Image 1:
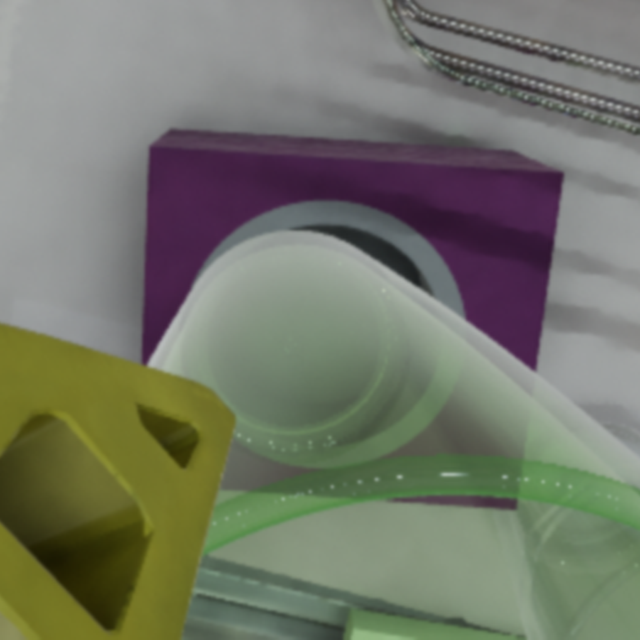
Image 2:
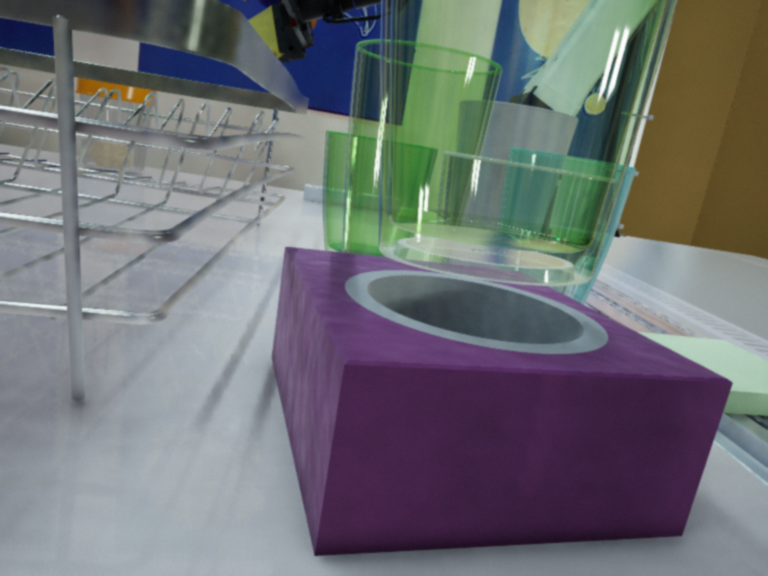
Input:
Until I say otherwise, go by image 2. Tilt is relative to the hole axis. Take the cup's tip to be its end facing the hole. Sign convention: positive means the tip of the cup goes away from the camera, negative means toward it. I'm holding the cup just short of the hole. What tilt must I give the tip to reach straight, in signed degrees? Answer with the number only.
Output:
2
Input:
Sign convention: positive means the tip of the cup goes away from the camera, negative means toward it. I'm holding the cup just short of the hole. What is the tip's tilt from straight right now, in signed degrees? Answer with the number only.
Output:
-2
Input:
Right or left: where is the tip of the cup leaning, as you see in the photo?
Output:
right
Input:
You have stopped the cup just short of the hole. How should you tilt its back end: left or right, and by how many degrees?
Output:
Right, 3°
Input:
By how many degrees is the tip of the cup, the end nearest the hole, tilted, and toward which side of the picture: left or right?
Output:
3° to the right
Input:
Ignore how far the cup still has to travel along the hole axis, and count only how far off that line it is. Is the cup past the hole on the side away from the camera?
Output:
No
